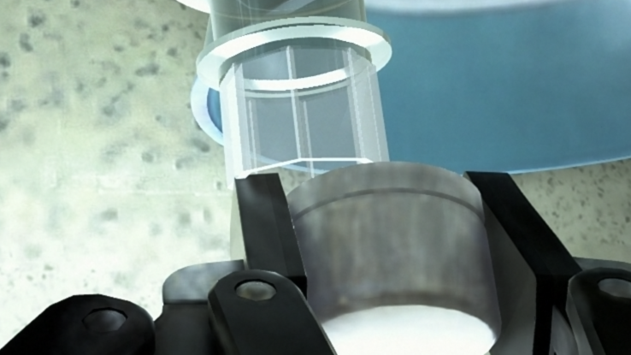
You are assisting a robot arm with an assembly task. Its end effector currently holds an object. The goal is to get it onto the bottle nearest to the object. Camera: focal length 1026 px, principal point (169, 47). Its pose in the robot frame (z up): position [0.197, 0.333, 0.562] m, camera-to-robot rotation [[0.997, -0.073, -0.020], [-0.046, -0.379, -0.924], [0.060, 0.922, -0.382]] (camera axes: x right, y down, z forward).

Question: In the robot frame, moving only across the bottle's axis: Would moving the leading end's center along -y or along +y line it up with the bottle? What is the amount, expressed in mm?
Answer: -y, 3.9 mm
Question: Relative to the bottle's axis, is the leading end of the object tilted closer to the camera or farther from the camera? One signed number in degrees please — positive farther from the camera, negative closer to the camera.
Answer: 13
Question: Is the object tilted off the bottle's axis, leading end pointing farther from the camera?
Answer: Yes
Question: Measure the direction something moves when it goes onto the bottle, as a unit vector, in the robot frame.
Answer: [0.00, 0.00, -1.00]
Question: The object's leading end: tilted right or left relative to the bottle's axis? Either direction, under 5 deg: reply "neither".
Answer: neither
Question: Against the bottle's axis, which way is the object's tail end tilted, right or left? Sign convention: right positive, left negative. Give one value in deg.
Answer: -1
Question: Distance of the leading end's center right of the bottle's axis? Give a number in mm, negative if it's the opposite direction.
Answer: 10.4
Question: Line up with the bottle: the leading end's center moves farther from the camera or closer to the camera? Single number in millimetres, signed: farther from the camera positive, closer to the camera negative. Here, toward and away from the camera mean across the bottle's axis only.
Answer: 2.5
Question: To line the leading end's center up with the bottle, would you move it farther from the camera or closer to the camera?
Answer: Farther
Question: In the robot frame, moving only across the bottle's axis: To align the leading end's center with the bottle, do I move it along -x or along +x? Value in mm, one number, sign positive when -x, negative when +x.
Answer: 9.9
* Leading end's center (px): (377, 208)
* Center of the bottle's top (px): (308, 180)
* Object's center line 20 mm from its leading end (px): (392, 332)
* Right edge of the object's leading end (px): (482, 200)
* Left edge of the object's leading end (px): (276, 216)
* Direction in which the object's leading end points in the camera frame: [0.01, -0.82, 0.58]
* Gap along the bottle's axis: 6.4 mm
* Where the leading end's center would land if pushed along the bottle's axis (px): (372, 169)
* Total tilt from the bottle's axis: 13 deg
